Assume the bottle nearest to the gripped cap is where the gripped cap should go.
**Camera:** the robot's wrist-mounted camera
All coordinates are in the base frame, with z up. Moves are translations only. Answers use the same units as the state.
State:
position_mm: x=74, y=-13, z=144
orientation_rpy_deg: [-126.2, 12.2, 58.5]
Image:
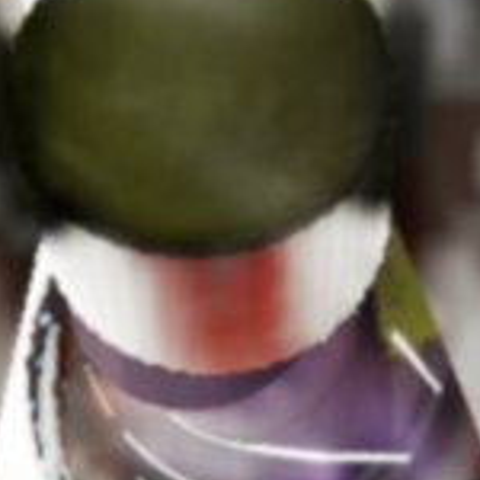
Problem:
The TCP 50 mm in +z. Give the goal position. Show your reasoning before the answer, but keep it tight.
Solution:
Now at x=74, y=-13, z=144
Move by x=0, y=0, z=50
x: 74 + 0 = 74
y: -13 + 0 = -13
z: 144 + 50 = 194
=> x=74, y=-13, z=194
